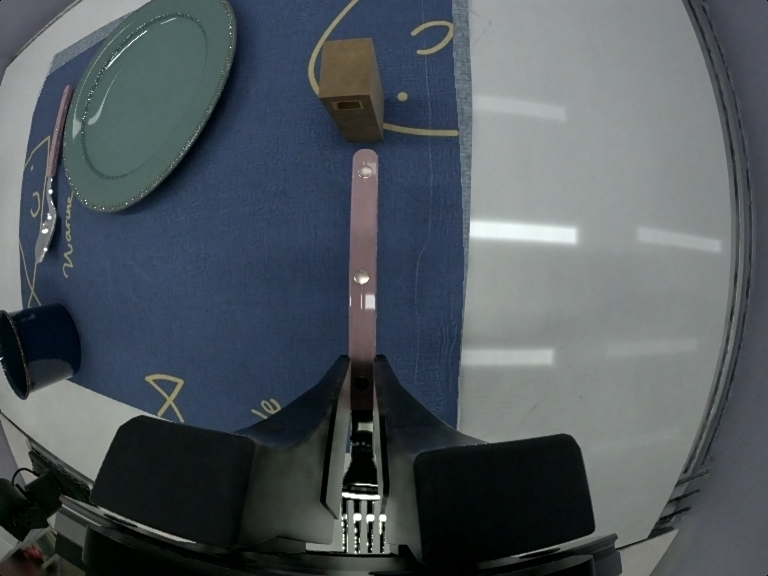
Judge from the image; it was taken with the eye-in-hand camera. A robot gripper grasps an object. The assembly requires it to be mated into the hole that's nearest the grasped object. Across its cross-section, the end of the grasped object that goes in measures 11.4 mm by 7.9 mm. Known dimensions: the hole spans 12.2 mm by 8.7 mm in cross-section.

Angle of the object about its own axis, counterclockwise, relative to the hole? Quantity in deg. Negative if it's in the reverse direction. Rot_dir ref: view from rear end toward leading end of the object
-5
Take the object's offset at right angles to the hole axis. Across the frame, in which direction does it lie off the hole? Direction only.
right
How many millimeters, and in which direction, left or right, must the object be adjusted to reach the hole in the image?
9.5 mm, left
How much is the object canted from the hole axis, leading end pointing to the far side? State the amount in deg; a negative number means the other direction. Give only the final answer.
7
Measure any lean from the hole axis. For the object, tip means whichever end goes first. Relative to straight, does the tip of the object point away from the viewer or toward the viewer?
away
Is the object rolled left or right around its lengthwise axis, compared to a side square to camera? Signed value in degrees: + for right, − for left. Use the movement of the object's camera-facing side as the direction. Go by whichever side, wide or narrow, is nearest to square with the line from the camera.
-3
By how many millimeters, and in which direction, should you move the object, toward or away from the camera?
3.2 mm away from the camera
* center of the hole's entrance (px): (347, 105)
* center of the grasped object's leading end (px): (365, 151)
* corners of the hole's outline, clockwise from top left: (333, 102), (358, 101), (361, 108), (337, 109)
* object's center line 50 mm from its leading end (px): (363, 258)
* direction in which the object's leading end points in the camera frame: [0.01, -1.00, 0.01]
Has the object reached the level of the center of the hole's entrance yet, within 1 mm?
no
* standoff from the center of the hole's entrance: 25.3 mm
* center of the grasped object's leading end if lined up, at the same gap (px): (345, 153)
